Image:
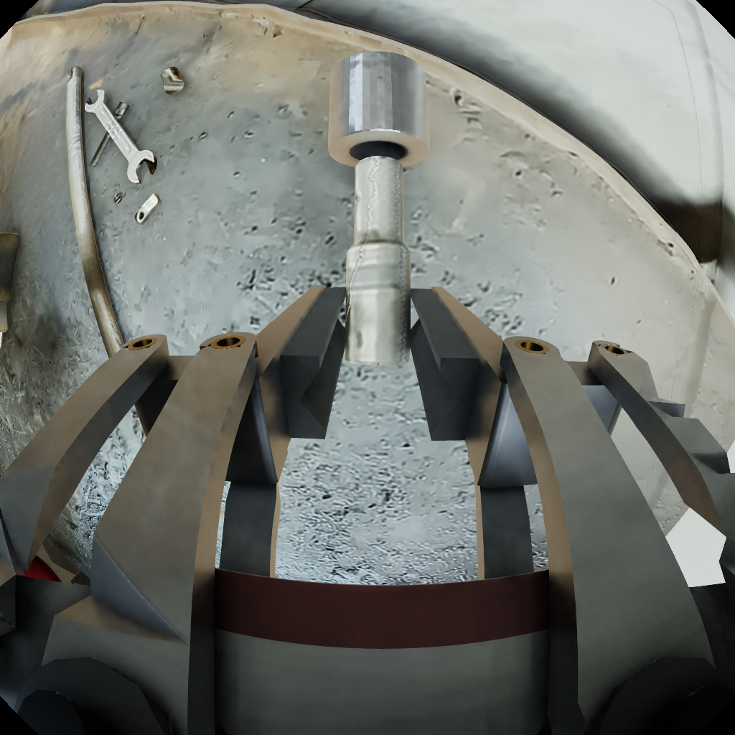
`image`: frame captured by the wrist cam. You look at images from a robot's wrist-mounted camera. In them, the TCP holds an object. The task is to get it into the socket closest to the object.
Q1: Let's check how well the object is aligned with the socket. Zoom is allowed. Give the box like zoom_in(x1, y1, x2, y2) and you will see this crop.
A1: zoom_in(240, 110, 520, 390)
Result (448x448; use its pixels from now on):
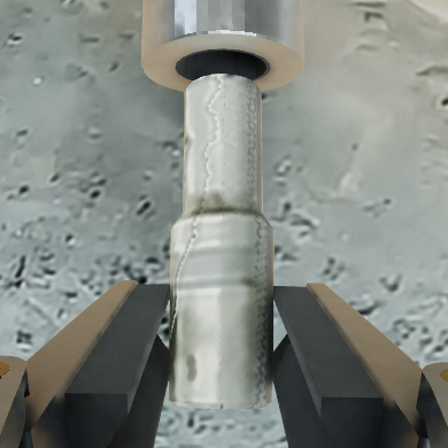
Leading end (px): [223, 90]
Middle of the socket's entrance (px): [222, 68]
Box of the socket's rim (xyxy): [179, 50, 266, 83]
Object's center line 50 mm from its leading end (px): [222, 291]
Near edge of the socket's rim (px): [222, 50]
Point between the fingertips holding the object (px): [221, 327]
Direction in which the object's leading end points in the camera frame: [0.01, -1.00, -0.09]
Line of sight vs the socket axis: 66.1°
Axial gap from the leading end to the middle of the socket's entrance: 6.0 mm
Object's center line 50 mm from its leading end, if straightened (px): [223, 293]
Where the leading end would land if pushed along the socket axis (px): [223, 68]
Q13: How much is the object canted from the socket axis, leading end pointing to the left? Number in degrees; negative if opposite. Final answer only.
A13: -0.3
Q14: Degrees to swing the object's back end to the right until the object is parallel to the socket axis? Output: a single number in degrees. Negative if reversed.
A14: 0.3
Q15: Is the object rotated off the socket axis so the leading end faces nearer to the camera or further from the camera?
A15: Further
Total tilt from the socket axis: 7.2°
